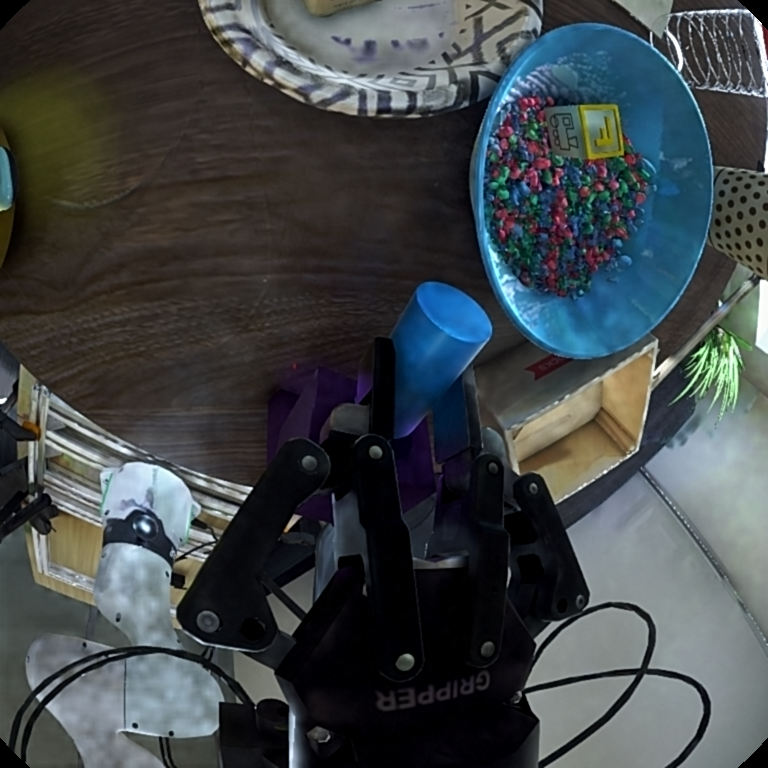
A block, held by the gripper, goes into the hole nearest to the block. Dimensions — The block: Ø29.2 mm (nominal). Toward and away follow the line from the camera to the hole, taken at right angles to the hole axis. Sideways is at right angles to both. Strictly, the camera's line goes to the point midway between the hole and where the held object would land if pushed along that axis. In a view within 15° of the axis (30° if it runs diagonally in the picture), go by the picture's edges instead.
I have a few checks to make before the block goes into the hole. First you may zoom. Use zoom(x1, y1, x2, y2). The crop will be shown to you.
zoom(290, 240, 540, 490)
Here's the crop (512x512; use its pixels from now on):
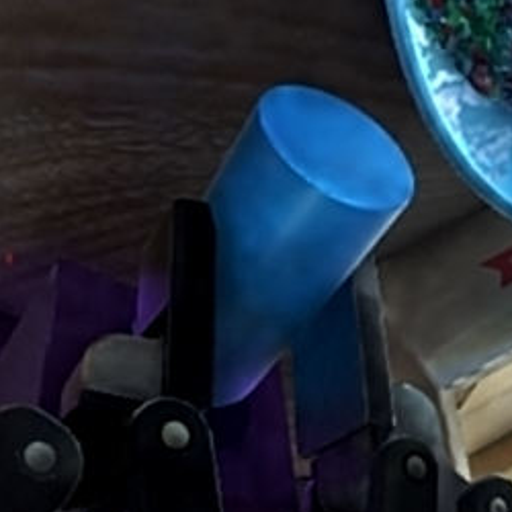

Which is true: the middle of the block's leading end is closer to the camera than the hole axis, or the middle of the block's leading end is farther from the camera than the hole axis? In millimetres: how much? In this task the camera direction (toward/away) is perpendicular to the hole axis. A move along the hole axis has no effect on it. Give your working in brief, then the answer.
Leading end at (196, 348), hole at (188, 385)
Gap along the axis ≈ 4.6 mm
Pushed straight in, it lands at (185, 361)
Its miss has a component of 15.9 px farther from the camera
Scale that way ≈ 3.06 px/mm
Offset = 15.9 / 3.06 = 5.2 mm
Answer: farther, 5.2 mm

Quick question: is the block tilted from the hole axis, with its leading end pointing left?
no

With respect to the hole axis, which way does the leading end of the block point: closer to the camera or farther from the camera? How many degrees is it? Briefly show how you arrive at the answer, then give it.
Leading end at (196, 348)
50 mm back along its center line: (311, 183)
If it were straight, that would be at (344, 185)
The difference has a component of 17.3 px closer to the camera
At about 2.24 px/mm, that's 17.3 / 2.24 = 7.7 mm
Its back end leans asin(7.7 / 50) = 9° that way, so its leading end points farther from the camera
Answer: farther, 9 degrees
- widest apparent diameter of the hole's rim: 150 px
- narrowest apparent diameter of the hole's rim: 100 px
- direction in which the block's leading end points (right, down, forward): [-0.38, 0.60, 0.70]
